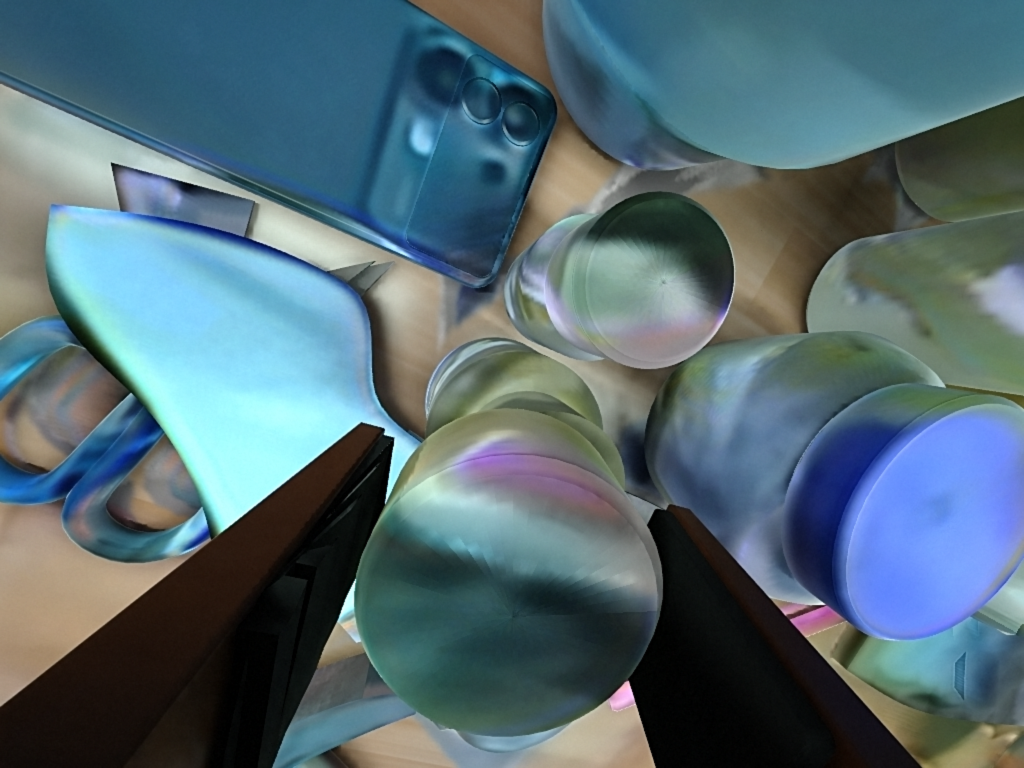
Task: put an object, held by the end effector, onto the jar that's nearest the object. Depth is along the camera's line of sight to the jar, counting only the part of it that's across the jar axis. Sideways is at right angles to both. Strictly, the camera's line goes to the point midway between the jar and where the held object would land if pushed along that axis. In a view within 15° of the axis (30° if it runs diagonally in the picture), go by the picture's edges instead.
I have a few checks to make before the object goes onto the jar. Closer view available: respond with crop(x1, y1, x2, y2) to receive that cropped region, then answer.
crop(120, 230, 650, 760)
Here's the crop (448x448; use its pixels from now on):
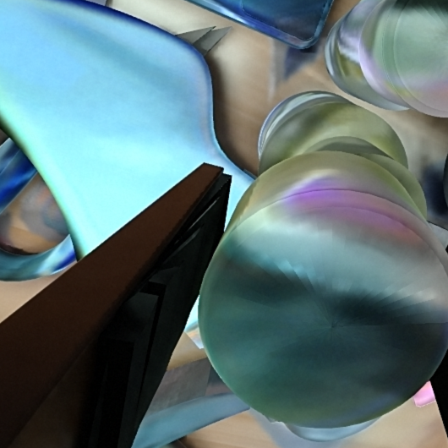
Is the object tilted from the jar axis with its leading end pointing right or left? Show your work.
Leading end at (325, 248)
20 mm back along its center line: (329, 314)
If it were straight, that would be at (345, 311)
The difference has a component of 15.8 px left
At about 5.74 px/mm, that's 15.8 / 5.74 = 2.8 mm
Its rear end leans asin(2.8 / 20) = 8° that way, so its leading end points right
Answer: right
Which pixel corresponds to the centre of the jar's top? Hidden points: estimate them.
(361, 221)
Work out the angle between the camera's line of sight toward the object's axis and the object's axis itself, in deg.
33
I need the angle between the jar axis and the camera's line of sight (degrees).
32
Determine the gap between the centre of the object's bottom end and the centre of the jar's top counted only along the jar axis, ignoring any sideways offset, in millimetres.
7.3
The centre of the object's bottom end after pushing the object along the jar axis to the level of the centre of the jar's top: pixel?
(320, 232)
